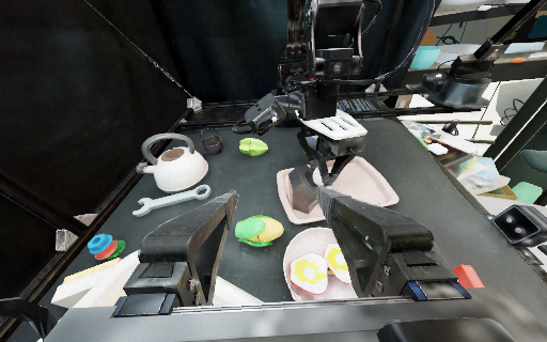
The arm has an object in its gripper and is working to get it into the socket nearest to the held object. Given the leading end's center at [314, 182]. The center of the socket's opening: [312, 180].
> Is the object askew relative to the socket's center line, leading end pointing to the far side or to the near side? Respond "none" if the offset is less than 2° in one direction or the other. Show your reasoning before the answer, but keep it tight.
If it were straight, the object would be seen about 66° from end-on
It's seen about 78° from end-on
Its tail end leans 78 - 66 = 12° to the far side, so its leading end points to the near side
Final answer: near side
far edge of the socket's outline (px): [316, 177]
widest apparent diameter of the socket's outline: 22 px
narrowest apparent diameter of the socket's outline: 9 px
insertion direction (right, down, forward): [-0.61, 0.60, 0.52]
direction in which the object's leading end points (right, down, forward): [-0.71, 0.62, 0.33]
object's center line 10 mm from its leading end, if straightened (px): [318, 179]
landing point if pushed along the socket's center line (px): [313, 183]
